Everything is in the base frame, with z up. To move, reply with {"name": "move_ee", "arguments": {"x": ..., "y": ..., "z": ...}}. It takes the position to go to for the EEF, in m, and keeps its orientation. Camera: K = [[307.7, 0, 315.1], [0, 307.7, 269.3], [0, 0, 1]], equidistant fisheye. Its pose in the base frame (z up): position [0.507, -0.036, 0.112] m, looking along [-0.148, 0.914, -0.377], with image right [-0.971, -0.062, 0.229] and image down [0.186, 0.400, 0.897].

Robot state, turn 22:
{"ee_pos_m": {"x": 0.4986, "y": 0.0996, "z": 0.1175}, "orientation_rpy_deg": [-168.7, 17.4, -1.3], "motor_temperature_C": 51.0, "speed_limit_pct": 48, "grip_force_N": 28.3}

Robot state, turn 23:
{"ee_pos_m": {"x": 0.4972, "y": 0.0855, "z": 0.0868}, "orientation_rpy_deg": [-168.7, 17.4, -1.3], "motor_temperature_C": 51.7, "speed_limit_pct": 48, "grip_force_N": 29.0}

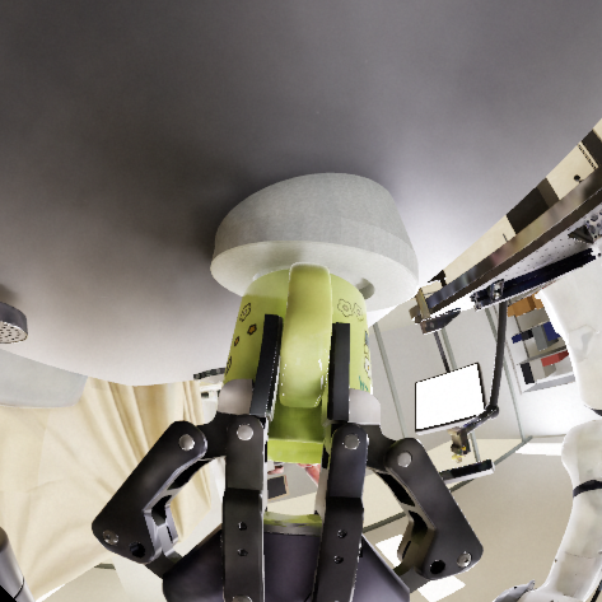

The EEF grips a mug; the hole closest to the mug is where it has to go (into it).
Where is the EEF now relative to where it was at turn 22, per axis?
{"x": -0.0014, "y": -0.0141, "z": -0.0307}
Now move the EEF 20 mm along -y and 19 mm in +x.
{"name": "move_ee", "arguments": {"x": 0.5162, "y": 0.0655, "z": 0.0868}}
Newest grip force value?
29.0 N
